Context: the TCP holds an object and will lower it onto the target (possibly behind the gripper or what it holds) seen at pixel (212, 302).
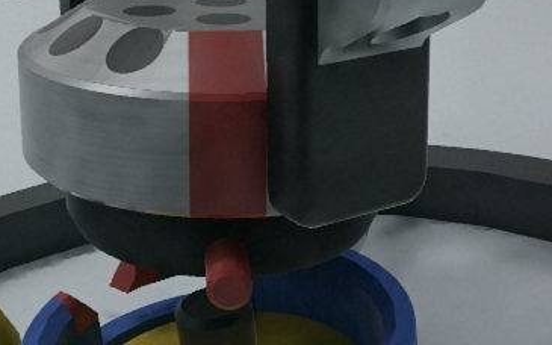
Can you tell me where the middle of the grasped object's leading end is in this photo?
[221, 214]

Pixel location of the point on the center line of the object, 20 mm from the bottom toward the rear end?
[221, 95]

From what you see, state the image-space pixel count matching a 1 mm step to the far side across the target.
3.3

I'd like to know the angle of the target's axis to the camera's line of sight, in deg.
60

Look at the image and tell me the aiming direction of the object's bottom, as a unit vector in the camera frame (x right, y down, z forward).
[0.02, 0.97, 0.23]

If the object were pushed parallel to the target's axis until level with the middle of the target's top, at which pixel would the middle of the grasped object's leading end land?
[228, 260]

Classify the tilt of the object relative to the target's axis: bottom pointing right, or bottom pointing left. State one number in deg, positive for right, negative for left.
-7

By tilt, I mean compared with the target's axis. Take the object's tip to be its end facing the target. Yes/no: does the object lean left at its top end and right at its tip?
no

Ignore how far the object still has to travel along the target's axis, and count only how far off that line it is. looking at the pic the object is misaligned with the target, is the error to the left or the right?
to the right

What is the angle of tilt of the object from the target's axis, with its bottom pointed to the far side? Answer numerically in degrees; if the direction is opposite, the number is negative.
-2

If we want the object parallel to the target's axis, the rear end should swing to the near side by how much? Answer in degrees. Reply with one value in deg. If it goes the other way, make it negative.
+2

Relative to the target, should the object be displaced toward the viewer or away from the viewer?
Toward the viewer

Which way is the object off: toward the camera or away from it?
Away from the camera, 12.8 mm.
